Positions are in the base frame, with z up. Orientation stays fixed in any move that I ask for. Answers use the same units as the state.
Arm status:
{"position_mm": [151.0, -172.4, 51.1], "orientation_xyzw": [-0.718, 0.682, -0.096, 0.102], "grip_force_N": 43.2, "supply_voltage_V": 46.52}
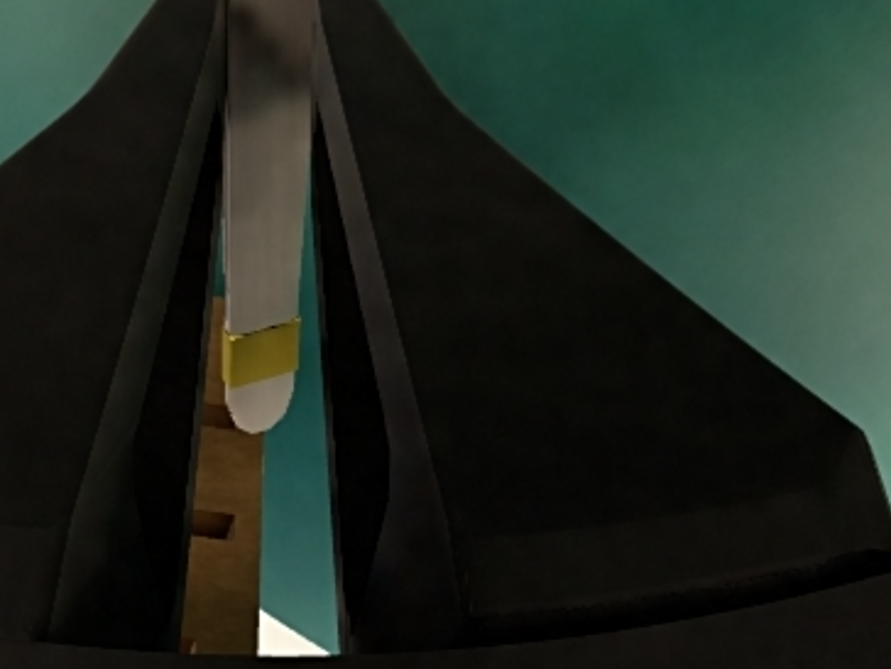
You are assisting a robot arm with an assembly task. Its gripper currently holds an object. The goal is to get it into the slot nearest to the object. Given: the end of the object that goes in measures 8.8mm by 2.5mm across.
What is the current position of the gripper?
[151.0, -172.4, 51.1]
